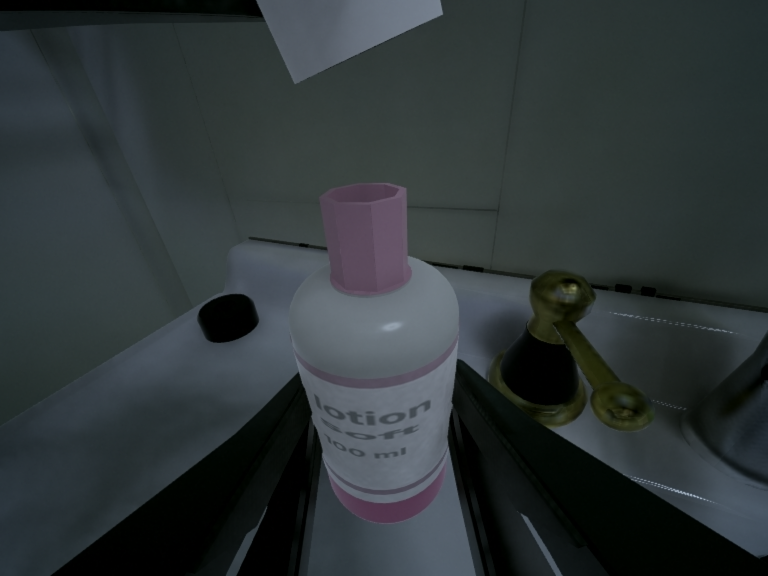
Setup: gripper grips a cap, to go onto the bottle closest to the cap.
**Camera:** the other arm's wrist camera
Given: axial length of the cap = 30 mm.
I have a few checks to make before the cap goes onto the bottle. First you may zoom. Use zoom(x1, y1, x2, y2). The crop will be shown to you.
zoom(250, 0, 560, 310)
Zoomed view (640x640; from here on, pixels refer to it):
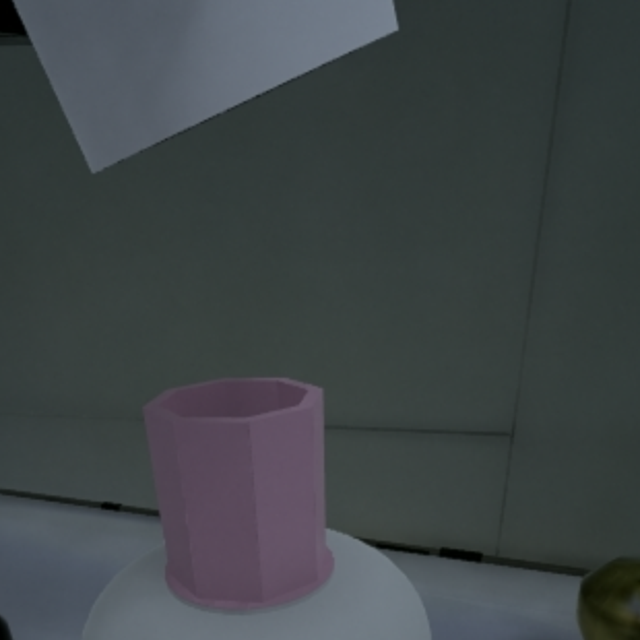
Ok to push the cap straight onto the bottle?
No. Tilt the cap's tail end 17° to the right and 6° further from the camera, pivoting on its leading end. Move the cap 3 mm to the left and 8 mm further from the camera. Then push it straight on.
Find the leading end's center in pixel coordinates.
(238, 105)
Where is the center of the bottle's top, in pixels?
(233, 397)
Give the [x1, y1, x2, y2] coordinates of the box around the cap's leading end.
[92, 29, 398, 173]
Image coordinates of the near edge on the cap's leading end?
(248, 99)
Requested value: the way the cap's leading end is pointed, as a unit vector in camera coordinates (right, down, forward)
[0.35, 0.74, 0.58]
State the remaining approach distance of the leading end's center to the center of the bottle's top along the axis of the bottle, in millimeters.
23 mm
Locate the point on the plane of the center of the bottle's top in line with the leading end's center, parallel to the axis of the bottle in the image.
(261, 417)
